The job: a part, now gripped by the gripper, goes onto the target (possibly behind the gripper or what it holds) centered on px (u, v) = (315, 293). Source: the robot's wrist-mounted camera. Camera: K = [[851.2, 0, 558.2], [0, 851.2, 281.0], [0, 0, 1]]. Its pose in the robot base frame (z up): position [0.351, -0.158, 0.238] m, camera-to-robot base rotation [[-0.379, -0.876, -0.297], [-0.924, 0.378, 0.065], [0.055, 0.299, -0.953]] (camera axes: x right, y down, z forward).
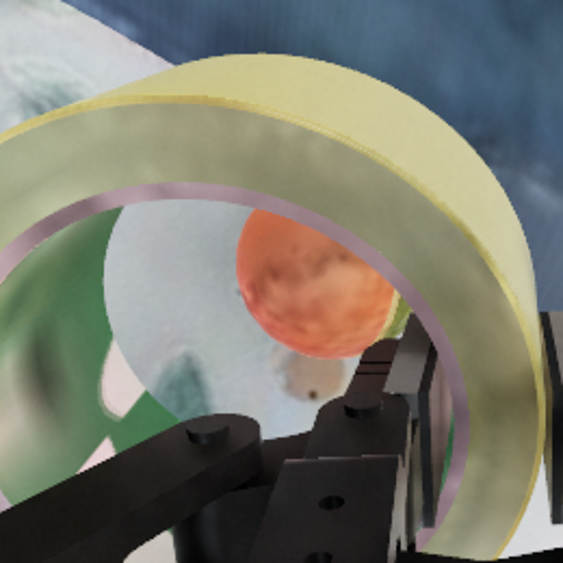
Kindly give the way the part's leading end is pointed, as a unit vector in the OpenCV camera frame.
[-0.06, -0.37, 0.93]
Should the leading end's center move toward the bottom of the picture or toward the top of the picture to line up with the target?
Down
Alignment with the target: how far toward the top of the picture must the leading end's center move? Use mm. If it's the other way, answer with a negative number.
-3.4
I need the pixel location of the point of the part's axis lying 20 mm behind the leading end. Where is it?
[263, 350]
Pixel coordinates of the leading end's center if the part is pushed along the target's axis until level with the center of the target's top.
[309, 279]
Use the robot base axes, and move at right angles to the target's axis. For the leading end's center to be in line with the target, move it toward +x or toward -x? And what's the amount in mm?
3.6 mm -x
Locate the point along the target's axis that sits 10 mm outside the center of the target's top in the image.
[306, 307]
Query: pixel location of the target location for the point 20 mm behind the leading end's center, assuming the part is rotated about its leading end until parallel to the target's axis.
[262, 343]
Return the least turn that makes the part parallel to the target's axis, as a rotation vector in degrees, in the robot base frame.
[1, 4, 0]
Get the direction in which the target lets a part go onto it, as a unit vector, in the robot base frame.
[0.00, 0.00, -1.00]
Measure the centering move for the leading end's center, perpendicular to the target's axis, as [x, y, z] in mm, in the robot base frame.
[-3.6, 0.3, 0.0]
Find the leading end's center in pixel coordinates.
[288, 308]
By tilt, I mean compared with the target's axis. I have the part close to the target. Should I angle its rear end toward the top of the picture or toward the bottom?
Top
